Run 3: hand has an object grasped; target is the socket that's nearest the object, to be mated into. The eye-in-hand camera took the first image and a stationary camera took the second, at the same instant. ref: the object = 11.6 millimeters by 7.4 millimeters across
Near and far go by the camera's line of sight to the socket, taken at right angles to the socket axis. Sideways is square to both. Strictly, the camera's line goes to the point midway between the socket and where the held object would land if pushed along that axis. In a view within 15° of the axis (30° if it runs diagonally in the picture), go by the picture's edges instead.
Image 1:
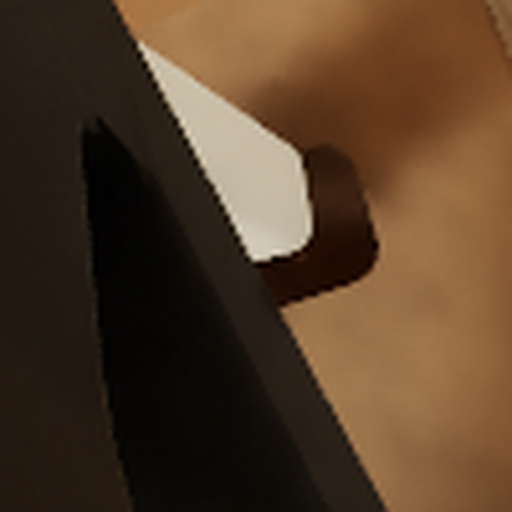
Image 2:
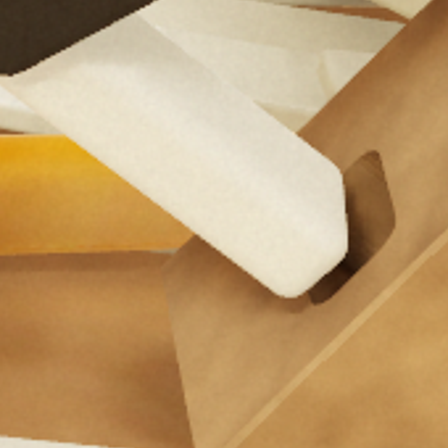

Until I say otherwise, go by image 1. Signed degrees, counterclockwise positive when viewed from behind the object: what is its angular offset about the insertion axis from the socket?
-6
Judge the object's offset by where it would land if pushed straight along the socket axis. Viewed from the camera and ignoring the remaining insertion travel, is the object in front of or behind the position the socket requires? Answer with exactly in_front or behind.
behind
